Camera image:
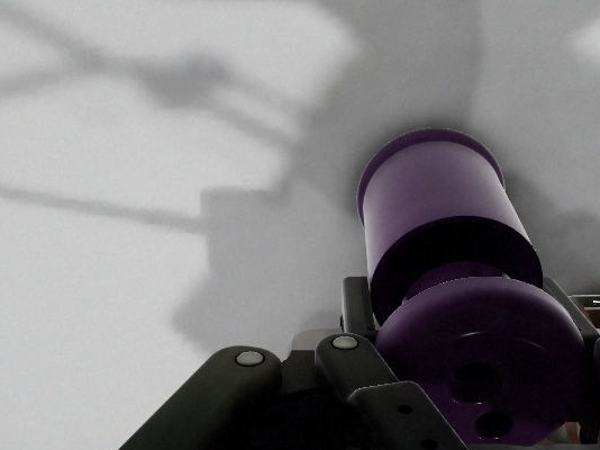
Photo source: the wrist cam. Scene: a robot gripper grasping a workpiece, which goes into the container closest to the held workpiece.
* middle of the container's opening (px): (456, 292)
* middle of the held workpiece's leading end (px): (460, 311)
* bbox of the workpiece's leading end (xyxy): [400, 261, 520, 356]
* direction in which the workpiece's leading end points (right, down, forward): [-0.02, -0.53, 0.84]
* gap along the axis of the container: 4 mm
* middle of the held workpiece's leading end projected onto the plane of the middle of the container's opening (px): (457, 300)

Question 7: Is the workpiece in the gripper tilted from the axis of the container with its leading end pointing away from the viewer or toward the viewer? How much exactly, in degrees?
toward, 1°

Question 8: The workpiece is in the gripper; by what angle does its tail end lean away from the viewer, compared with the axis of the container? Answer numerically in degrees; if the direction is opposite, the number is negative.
1

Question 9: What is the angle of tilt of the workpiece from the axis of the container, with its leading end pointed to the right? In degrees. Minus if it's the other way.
1

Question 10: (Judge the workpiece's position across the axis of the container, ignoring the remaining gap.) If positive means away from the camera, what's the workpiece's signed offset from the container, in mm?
+3 mm
